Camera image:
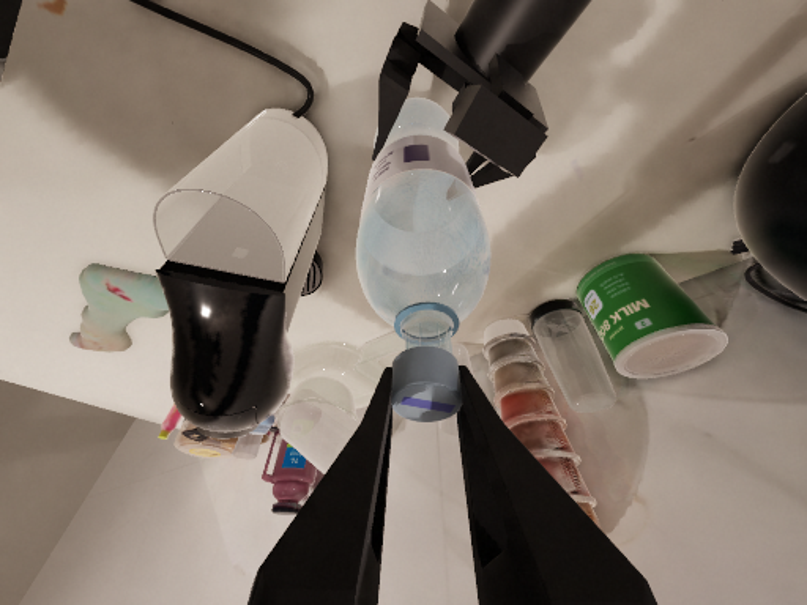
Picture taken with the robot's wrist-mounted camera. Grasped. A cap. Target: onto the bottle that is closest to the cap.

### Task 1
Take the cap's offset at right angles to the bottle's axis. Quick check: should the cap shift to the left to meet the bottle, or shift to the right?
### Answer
It should shift to the right.
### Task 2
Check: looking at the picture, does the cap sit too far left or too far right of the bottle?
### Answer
Too far left
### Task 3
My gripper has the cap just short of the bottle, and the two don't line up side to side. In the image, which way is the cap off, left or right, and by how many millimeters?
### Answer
Left, 1.8 mm
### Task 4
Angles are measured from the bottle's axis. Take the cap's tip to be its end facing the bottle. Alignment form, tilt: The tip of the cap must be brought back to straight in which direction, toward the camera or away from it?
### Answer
The tip must be brought back 8° toward the camera.
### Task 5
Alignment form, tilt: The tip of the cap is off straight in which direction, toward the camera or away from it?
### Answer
The tip is off straight by 8° away from the camera.
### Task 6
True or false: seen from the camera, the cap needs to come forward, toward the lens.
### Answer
False
